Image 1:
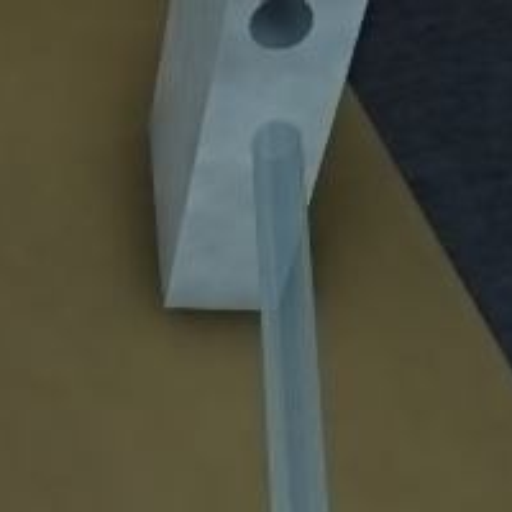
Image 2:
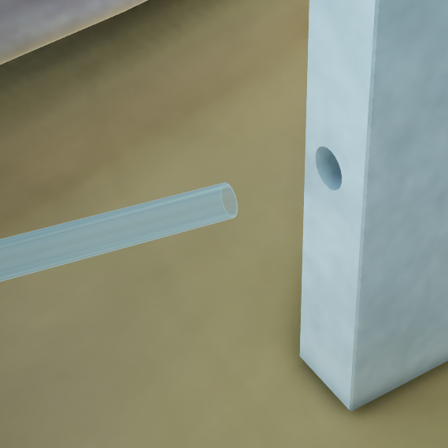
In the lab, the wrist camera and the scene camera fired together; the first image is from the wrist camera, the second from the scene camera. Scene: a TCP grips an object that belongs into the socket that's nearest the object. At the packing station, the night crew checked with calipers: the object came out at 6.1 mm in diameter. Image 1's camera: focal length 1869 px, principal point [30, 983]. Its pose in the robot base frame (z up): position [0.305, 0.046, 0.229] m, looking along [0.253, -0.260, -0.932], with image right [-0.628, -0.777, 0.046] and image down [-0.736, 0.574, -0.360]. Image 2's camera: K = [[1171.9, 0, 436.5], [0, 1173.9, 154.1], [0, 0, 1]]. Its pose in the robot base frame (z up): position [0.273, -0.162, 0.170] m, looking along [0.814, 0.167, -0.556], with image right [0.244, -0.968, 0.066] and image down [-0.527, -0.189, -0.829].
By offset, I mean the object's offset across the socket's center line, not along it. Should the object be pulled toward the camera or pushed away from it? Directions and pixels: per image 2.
pulled
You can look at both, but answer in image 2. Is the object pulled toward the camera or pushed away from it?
pushed
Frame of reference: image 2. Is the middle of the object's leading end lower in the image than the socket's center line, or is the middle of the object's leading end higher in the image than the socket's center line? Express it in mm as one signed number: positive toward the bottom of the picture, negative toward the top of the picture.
-0.9
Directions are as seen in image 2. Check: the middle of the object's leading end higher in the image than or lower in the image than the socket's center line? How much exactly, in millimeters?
higher, 0.9 mm
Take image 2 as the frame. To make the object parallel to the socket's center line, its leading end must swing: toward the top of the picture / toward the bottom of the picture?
up
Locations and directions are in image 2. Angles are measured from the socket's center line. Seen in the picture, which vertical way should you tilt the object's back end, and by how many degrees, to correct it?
Down, 5°
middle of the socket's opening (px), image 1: [281, 23]
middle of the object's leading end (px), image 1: [277, 140]
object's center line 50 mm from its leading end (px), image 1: [296, 455]
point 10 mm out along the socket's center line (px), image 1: [287, 83]
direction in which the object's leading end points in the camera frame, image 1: [0.01, -0.90, 0.43]
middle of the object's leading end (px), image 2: [229, 200]
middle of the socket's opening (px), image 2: [328, 168]
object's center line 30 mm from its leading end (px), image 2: [52, 246]
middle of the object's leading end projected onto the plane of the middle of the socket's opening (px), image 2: [322, 165]
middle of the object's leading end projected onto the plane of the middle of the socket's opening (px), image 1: [265, 26]
